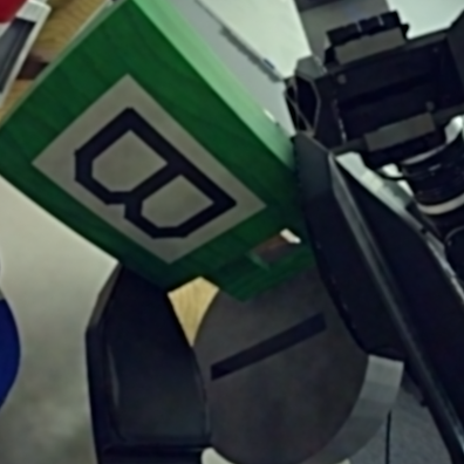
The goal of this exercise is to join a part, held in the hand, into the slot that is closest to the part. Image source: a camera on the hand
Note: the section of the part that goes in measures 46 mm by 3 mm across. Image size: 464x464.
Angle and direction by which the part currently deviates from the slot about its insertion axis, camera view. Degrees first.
2° counterclockwise
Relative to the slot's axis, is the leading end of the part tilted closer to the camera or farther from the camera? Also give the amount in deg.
Farther, 5°
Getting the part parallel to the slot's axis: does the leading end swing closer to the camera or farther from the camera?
Closer
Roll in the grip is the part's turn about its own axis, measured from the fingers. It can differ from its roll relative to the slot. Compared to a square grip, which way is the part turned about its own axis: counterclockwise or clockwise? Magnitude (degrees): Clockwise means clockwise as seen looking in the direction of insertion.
Clockwise, 2°
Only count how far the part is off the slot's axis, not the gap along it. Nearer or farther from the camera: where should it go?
farther
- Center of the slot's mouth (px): (262, 350)
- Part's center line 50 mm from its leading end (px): (180, 169)
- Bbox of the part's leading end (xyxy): [241, 226, 372, 303]
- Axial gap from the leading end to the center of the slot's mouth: 5.6 mm
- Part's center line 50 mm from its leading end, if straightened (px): (162, 182)
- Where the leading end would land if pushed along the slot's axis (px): (314, 274)
